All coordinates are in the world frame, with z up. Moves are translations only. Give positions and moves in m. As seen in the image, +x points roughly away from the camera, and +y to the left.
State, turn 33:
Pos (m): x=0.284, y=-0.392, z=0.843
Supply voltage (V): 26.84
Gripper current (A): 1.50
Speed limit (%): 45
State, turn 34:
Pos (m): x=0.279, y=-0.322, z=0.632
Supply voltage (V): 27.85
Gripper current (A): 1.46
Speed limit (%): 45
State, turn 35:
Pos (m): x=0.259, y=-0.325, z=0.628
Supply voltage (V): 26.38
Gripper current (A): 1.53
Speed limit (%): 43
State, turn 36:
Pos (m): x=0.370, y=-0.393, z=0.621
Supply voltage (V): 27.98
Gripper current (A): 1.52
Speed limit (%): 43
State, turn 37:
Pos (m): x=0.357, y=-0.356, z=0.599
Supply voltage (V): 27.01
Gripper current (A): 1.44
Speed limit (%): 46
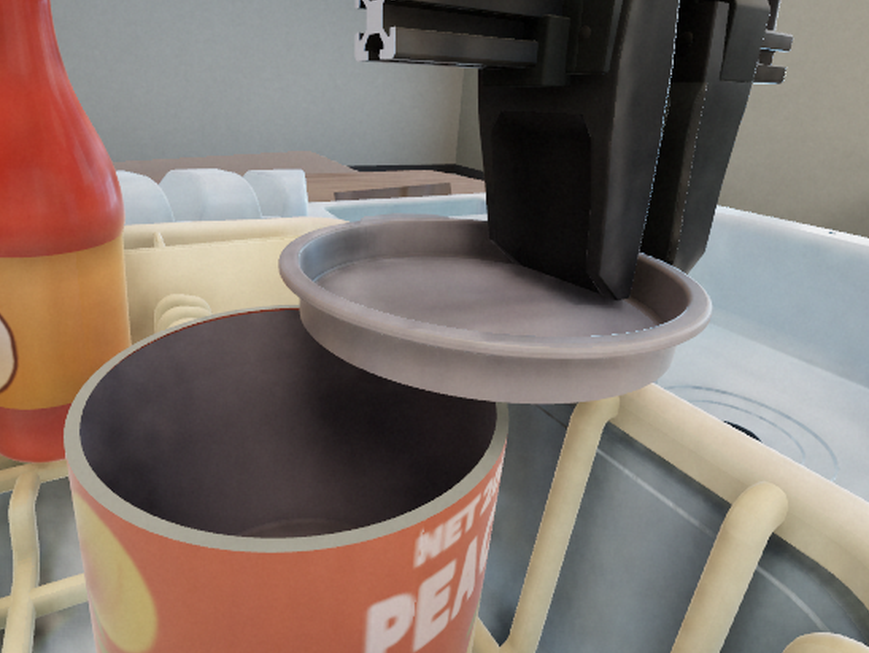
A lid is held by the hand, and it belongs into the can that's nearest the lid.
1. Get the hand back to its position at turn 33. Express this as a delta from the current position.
x=-0.073, y=-0.036, z=0.244

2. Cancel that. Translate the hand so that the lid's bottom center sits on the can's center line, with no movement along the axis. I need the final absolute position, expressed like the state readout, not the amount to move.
x=0.348, y=-0.328, z=0.599

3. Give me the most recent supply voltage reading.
27.01 V
